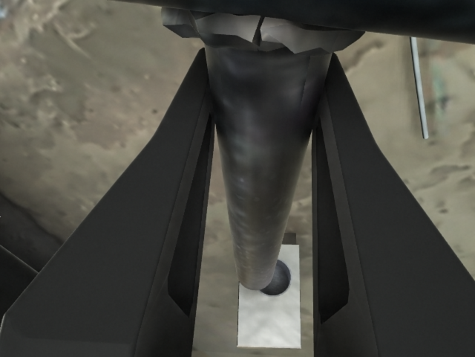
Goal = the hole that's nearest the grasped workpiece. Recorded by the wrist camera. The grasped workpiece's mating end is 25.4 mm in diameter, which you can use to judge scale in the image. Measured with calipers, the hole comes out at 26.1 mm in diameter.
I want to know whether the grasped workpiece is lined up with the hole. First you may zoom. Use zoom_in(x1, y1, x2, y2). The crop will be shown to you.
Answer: zoom_in(190, 230, 310, 350)
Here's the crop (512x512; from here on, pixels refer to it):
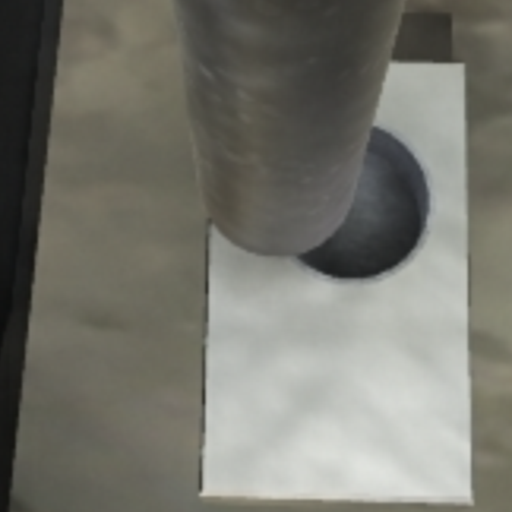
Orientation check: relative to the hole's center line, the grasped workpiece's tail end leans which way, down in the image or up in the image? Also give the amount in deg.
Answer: 1° down
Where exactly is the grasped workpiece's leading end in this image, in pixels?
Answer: (276, 177)
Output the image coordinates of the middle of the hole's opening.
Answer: (350, 199)
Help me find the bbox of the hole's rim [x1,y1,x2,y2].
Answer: [272, 122, 428, 278]
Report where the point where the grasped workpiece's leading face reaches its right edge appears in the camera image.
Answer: (355, 177)
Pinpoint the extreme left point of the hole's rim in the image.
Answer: (271, 200)
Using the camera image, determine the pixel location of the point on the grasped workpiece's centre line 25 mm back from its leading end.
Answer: (279, 148)
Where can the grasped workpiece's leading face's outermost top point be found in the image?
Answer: (275, 99)
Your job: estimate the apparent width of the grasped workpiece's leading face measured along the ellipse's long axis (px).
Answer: 159
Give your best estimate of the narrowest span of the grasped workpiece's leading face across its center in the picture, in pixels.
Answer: 156
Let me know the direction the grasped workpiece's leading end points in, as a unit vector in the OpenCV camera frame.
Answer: [0.02, 0.36, 0.93]
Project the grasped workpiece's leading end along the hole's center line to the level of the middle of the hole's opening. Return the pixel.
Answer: (275, 194)
